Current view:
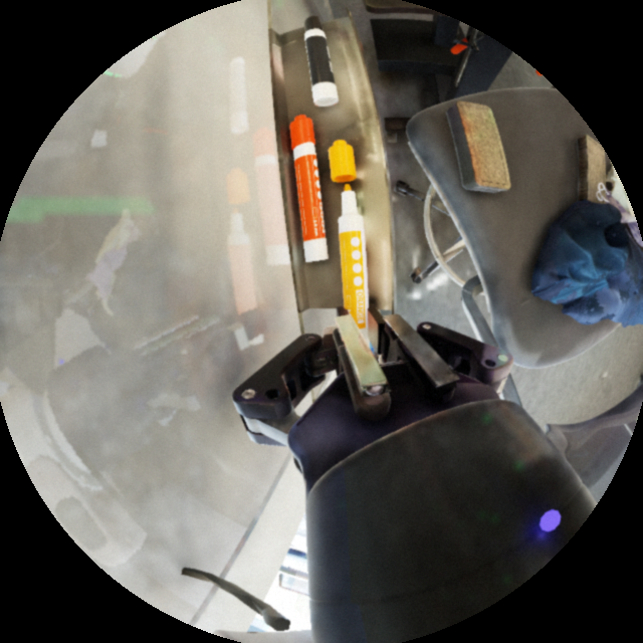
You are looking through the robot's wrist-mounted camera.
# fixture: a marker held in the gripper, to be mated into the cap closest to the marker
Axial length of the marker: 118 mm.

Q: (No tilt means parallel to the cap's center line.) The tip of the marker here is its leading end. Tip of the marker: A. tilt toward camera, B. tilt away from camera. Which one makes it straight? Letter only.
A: A

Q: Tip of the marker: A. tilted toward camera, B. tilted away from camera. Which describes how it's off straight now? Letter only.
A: B

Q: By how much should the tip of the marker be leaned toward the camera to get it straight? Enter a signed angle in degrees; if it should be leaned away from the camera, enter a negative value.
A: 5°

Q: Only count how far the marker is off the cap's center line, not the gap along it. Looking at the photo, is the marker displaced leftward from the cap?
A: No

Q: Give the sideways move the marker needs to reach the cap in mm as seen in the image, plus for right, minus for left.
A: -1.7 mm
